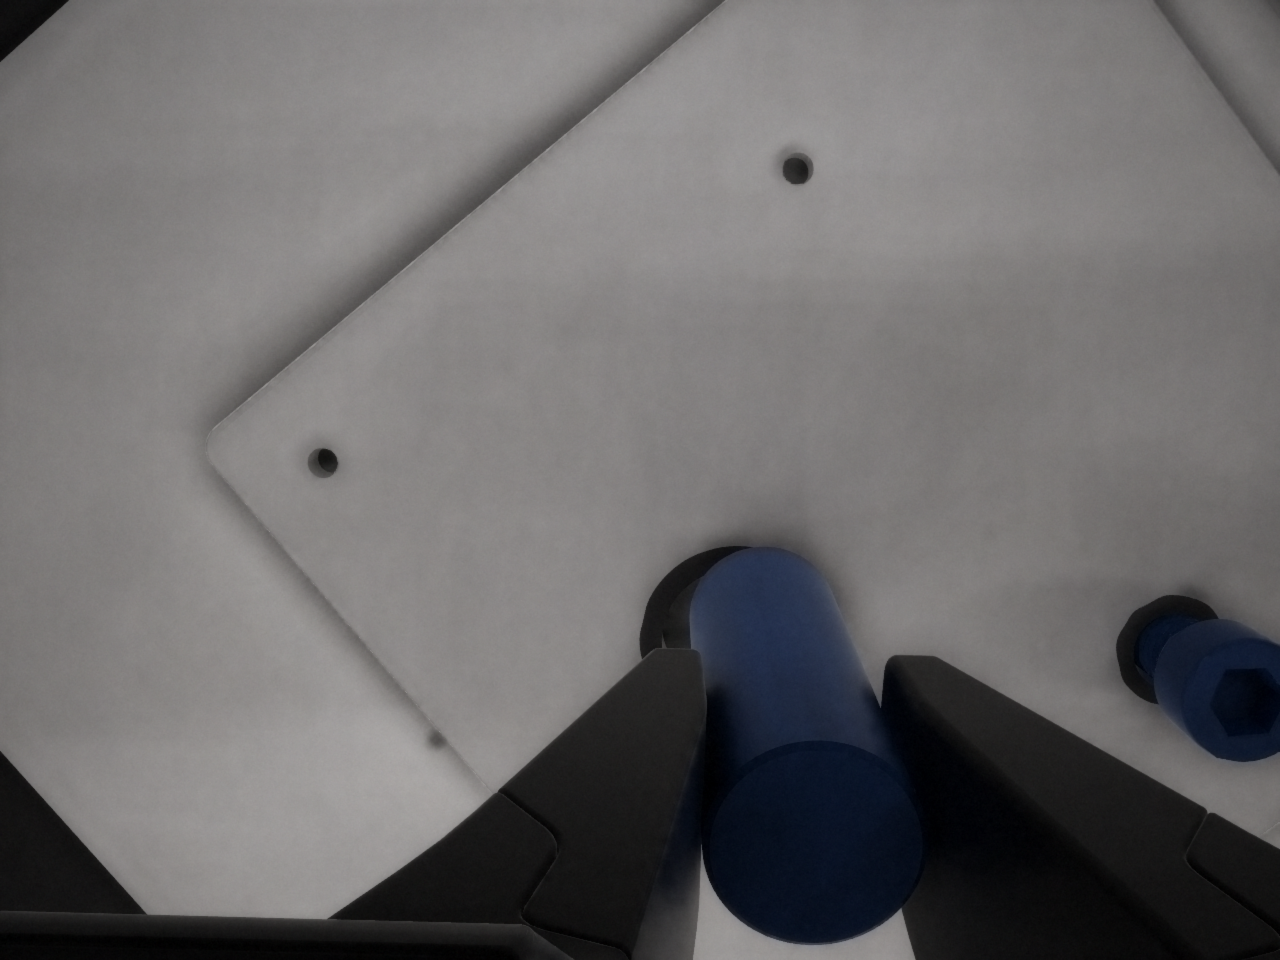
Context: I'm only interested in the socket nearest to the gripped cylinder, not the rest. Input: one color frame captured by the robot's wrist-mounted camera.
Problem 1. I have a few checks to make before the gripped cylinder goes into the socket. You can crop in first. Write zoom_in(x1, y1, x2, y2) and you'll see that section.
zoom_in(470, 390, 970, 890)
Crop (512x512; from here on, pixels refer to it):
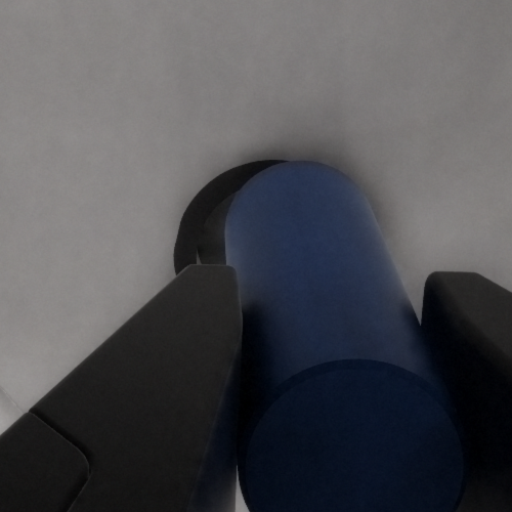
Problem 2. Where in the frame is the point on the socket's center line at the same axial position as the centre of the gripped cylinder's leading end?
(273, 266)
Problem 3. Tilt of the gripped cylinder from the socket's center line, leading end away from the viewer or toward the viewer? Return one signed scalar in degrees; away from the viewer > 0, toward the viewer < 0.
-4.6
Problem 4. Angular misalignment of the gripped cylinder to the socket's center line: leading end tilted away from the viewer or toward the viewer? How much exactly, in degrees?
toward, 4.6°
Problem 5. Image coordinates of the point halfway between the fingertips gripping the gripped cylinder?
(315, 328)
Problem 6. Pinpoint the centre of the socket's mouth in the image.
(271, 256)
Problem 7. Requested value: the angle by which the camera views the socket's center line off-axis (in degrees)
15.7°
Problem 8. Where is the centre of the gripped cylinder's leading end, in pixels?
(299, 230)
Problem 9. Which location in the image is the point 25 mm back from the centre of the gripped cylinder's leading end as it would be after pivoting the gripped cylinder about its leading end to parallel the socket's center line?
(321, 301)
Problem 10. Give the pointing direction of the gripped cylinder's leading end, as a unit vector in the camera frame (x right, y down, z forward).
[0.01, -0.22, 0.98]
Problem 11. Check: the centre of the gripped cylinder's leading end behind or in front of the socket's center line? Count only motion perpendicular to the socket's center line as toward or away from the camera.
in front
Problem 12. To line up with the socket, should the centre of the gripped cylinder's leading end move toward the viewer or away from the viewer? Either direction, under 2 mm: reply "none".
away
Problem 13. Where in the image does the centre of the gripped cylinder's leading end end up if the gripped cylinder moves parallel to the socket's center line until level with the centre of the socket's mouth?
(296, 221)
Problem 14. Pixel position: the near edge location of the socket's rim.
(252, 184)
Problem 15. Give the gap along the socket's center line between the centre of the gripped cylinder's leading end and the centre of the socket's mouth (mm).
4 mm
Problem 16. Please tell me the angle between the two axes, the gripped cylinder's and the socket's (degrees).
4.7°
